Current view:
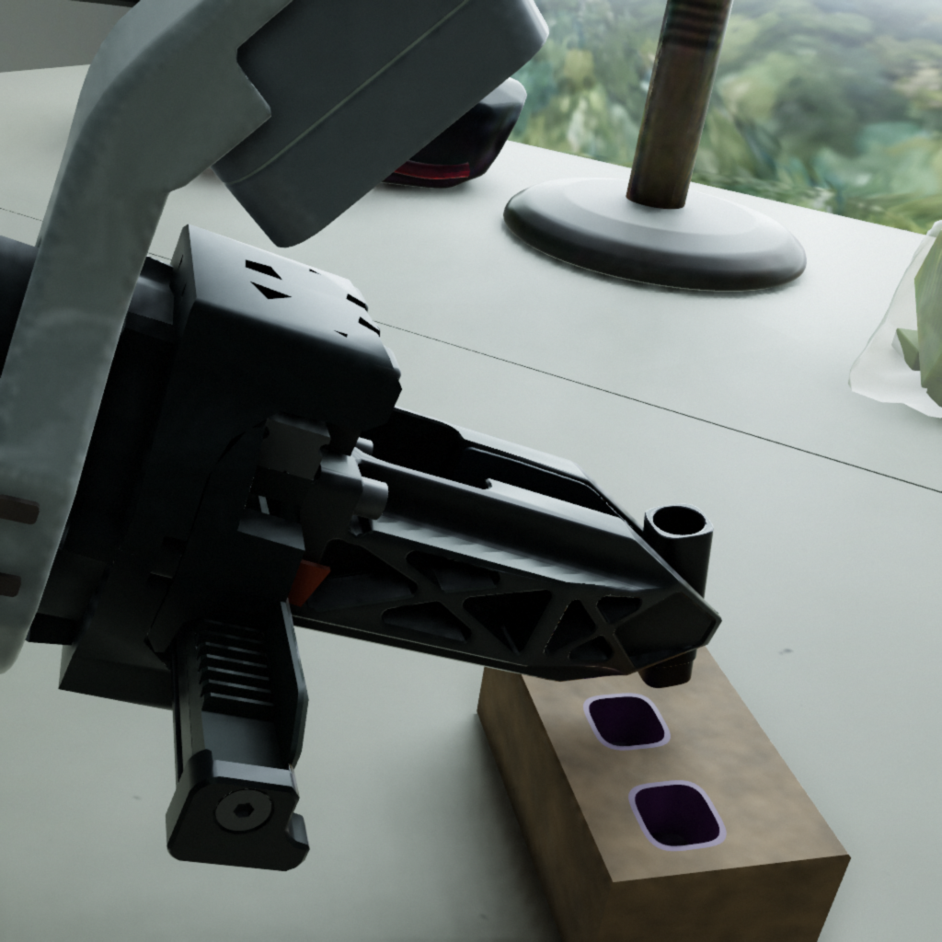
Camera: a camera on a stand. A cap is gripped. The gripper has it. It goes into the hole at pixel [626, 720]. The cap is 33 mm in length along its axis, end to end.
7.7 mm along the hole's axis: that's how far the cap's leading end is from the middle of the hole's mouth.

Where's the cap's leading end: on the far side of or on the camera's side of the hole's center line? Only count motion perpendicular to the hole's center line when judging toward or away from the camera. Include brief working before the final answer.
Lower end at x=662, y=671, hole at x=626, y=720
Gap along the axis ≈ 7.7 mm
Pushed straight in, it lands at x=653, y=703
Its miss has a component of 23.7 px away from the camera
Scale that way ≈ 3.35 px/mm
Offset = 23.7 / 3.35 = 7.1 mm
Answer: Far side

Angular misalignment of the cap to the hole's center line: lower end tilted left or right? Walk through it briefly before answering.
Lower end at x=662, y=671
30 mm back along its center line: x=677, y=535
If it were straight, that would be at x=698, y=534
The difference has a component of 19.8 px left
At about 5.91 px/mm, that's 19.8 / 5.91 = 3.4 mm
Its back end leans asin(3.4 / 30) = 7° that way, so its lower end points right
Answer: Right

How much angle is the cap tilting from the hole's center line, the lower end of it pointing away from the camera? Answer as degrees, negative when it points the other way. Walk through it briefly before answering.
If it were straight, the cap would be seen about 54° from end-on
It's seen about 51° from end-on
Its back end leans 54 - 51 = 3° towards the camera, so its lower end points away from the camera
Answer: 3

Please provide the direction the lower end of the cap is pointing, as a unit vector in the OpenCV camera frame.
[0.00, 0.87, 0.49]
